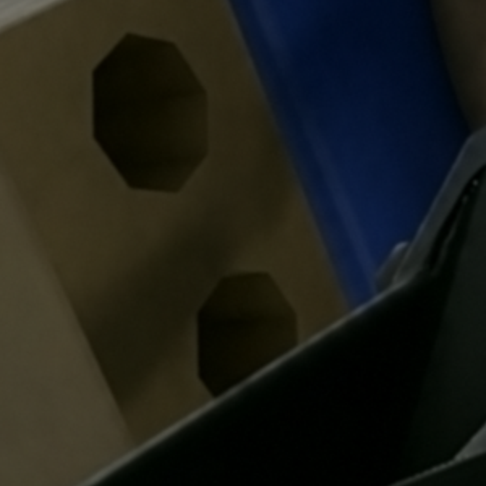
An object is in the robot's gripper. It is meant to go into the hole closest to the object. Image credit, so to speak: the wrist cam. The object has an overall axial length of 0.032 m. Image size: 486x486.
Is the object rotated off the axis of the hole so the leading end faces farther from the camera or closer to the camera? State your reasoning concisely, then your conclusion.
Leading end at (381, 286)
10 mm back along its center line: (471, 257)
If it were straight, that would be at (476, 277)
The difference has a component of 2.5 px closer to the camera
At about 6.48 px/mm, that's 2.5 / 6.48 = 0.4 mm
Its rear end leans asin(0.4 / 10) = 2° that way, so its leading end points farther from the camera
Final answer: farther

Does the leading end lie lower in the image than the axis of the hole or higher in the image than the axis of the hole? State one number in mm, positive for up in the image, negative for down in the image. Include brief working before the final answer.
Leading end at (381, 286), hole at (249, 344)
Gap along the axis ≈ 11.9 mm
Pushed straight in, it lands at (277, 295)
Its miss has a component of 47.1 px up in the image
Scale that way ≈ 11.05 px/mm
Offset = 47.1 / 11.05 = 4.3 mm
Final answer: 4.3

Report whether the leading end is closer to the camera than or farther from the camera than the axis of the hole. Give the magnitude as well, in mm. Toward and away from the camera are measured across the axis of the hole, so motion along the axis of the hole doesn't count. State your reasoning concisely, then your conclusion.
Leading end at (381, 286), hole at (249, 344)
Gap along the axis ≈ 11.9 mm
Pushed straight in, it lands at (277, 295)
Its miss has a component of 30.7 px farther from the camera
Scale that way ≈ 7.44 px/mm
Offset = 30.7 / 7.44 = 4.1 mm
Final answer: 4.1 mm farther

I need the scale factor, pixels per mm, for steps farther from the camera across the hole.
7.6

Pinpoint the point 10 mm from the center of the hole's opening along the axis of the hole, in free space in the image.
(338, 338)

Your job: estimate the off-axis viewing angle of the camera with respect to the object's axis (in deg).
52
